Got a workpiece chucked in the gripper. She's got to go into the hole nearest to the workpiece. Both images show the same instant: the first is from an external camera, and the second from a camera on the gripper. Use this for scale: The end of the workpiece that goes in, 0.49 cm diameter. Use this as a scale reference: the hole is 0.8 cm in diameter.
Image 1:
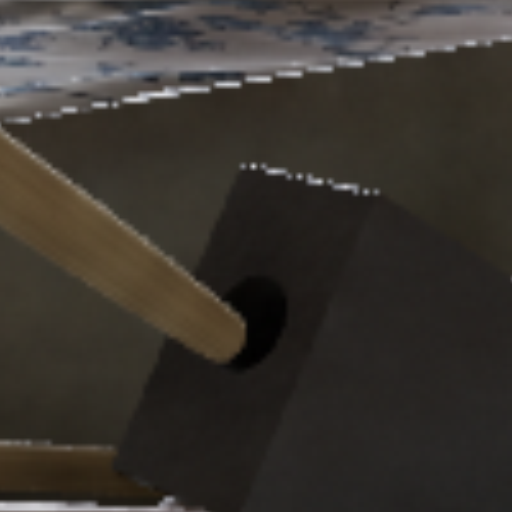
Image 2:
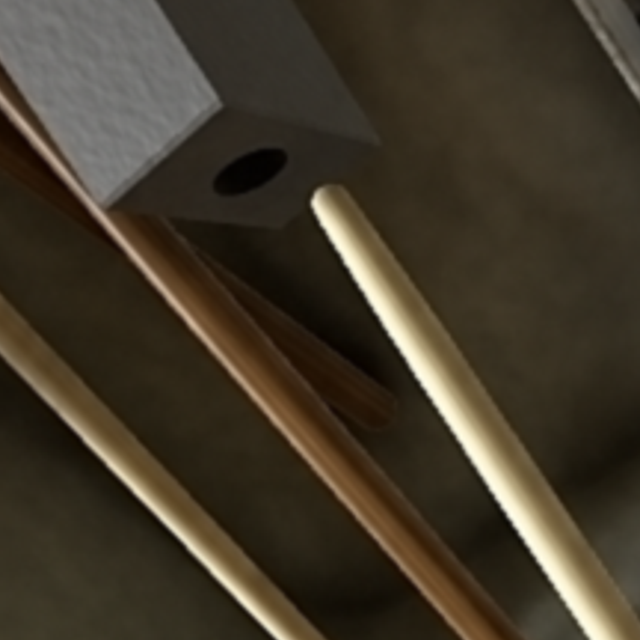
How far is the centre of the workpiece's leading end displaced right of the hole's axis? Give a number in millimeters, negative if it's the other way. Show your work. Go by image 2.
Leading end at [325, 193], hole at [250, 172]
Gap along the axis ≈ 4.9 mm
Pushed straight in, it lands at [296, 148]
Its miss has a component of 51.6 px right
Scale that way ≈ 10.18 px/mm
Offset = 51.6 / 10.18 = 5.1 mm
Final answer: +5.1
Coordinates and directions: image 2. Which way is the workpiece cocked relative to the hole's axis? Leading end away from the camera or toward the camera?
away
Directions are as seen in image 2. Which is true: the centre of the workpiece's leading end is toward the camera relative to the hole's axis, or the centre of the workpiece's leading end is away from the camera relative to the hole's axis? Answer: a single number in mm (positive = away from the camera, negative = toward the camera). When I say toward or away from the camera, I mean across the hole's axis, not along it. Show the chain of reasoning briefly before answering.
Image 2: leading end at [325, 193], hole at [250, 172]
Image 1: leading end at [230, 341], hole at [247, 323]
Let g be the gap along the axis, d the offset away from image 2's camera, and s the offset to the right in image 2
s ≈ 5.1 mm
In image 2 it looks 4.5 mm out along the axis: 0.93 g + 0.37 d - 0.01 s = 4.5
In image 1 it looks 1.8 mm across the axis (down is positive): 0.94 d + 0.33 s = 1.8
Solving: g = 4.8 mm, d = 0.1 mm
Final answer: +0.1
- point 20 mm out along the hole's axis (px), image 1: [58, 224]
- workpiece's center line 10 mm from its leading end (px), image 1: [146, 282]
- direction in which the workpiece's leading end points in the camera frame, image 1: [0.57, 0.41, 0.71]
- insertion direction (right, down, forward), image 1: [0.66, 0.33, 0.68]
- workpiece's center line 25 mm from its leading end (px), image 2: [465, 405]
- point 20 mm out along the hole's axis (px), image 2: [368, 352]
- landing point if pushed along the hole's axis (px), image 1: [273, 364]
